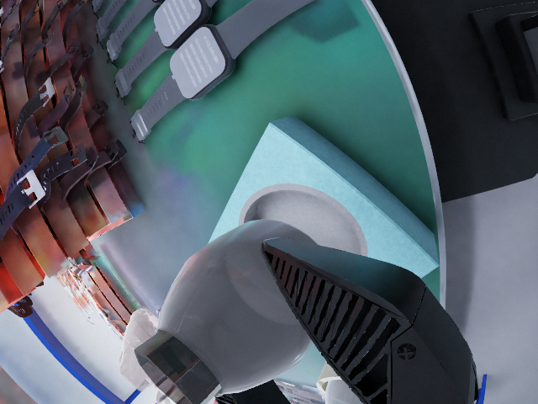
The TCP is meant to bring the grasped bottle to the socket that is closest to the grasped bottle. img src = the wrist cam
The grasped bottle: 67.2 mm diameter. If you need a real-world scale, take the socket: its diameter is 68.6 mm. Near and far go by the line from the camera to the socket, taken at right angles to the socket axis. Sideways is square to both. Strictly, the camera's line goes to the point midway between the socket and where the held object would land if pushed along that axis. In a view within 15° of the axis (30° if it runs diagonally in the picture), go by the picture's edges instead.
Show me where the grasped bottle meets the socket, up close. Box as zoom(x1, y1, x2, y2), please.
zoom(140, 94, 450, 404)
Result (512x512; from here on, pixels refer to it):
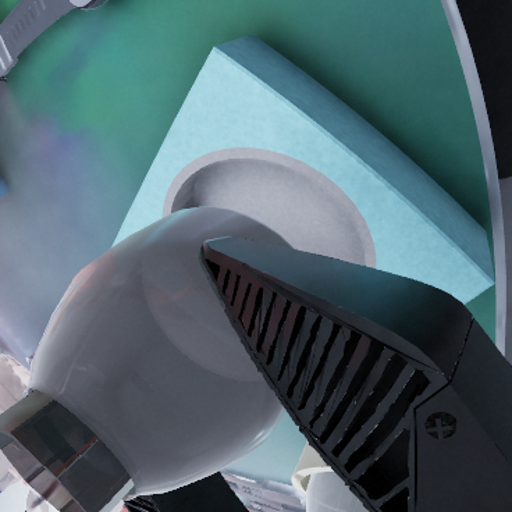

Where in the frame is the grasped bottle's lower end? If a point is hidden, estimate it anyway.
(224, 302)

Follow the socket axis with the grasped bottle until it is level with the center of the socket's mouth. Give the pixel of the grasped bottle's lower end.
(242, 275)

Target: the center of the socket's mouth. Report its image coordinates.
(260, 255)

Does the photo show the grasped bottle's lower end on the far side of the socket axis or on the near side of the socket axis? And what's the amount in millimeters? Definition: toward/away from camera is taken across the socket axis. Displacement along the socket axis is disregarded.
12.9 mm to the far side

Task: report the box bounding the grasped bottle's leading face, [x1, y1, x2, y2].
[143, 205, 324, 379]

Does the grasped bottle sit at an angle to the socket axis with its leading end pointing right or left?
right

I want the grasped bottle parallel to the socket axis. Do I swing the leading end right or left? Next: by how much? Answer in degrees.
6.1° left

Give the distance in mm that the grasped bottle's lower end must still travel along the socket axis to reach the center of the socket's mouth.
14.1 mm

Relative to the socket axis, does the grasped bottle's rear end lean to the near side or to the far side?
near side

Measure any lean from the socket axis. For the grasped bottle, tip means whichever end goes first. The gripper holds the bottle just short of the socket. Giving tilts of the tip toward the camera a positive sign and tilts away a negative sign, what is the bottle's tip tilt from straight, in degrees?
-11.0°
